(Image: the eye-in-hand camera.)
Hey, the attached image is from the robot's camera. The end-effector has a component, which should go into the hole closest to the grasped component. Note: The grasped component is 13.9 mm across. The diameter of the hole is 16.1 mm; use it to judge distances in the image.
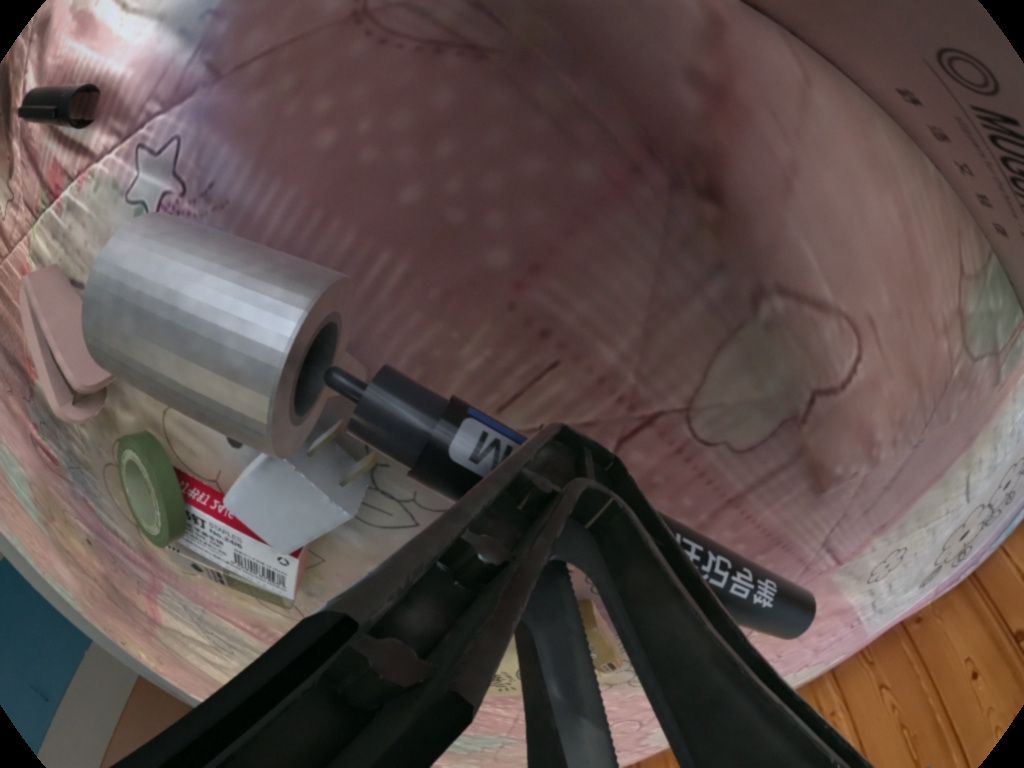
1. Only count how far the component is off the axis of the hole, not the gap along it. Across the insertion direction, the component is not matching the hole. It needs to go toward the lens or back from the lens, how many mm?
Back from the lens, 4 mm.

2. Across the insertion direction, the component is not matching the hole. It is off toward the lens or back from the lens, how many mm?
Toward the lens, 4 mm.

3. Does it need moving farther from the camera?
Yes.

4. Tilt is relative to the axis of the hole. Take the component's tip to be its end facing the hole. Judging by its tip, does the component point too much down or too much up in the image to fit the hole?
up

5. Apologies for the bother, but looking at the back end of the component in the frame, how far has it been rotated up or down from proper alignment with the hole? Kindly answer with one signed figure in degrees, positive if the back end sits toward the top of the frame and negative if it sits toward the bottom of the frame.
-10°

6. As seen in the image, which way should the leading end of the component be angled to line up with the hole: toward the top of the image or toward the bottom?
bottom
